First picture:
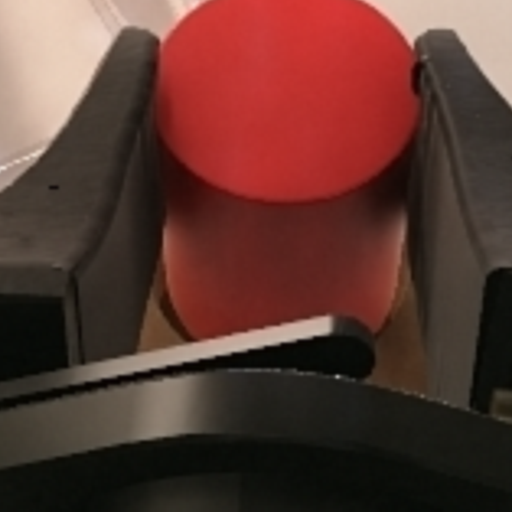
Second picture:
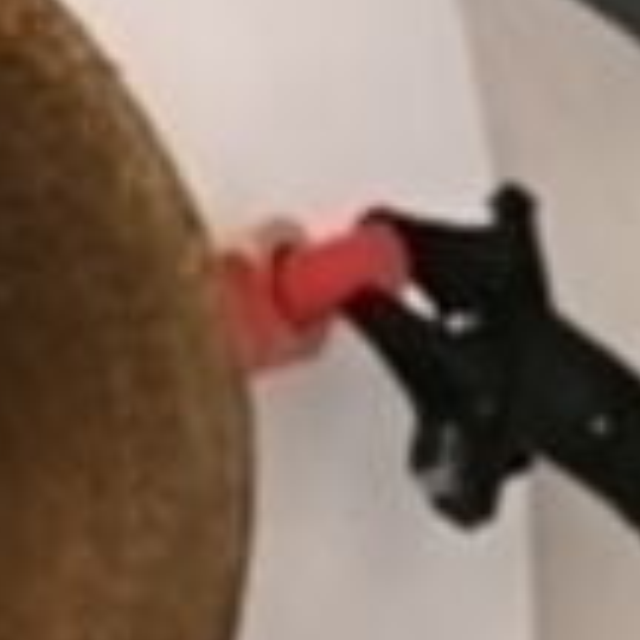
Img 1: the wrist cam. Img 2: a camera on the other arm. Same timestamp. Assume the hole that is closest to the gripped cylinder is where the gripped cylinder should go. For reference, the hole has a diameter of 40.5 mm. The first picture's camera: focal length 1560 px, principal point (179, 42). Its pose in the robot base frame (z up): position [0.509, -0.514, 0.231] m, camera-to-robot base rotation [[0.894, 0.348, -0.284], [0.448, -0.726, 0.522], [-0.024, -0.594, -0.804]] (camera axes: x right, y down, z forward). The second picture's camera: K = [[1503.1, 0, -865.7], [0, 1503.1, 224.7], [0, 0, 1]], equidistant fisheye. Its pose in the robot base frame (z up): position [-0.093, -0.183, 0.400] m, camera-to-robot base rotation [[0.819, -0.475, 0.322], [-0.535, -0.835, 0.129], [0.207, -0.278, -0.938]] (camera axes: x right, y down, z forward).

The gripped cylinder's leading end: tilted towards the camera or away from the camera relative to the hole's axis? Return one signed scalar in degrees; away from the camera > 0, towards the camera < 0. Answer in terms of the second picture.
+1
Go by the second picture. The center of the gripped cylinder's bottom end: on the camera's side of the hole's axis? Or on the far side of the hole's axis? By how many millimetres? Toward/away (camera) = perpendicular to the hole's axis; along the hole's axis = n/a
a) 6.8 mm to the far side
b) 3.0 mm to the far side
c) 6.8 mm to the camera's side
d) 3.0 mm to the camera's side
b
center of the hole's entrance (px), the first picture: (277, 255)
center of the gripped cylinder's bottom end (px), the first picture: (281, 270)
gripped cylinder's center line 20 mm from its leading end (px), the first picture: (282, 202)
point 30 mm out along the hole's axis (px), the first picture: (283, 151)
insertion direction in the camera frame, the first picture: [0.02, 0.59, 0.80]
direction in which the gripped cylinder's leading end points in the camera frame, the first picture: [0.04, 0.60, 0.80]
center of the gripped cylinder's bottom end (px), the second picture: (302, 289)
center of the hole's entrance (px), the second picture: (294, 287)
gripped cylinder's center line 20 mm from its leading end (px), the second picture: (337, 278)
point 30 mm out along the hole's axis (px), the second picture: (347, 269)
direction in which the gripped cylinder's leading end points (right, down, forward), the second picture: [-0.19, 0.27, 0.94]
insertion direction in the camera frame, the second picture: [-0.21, 0.28, 0.94]
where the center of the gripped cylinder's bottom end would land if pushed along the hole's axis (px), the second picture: (299, 290)
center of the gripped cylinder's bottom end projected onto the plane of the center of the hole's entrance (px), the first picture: (280, 276)
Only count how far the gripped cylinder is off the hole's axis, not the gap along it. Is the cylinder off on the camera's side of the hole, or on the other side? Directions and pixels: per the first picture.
the camera's side
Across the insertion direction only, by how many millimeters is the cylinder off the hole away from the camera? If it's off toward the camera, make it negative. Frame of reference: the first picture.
-3.6 mm
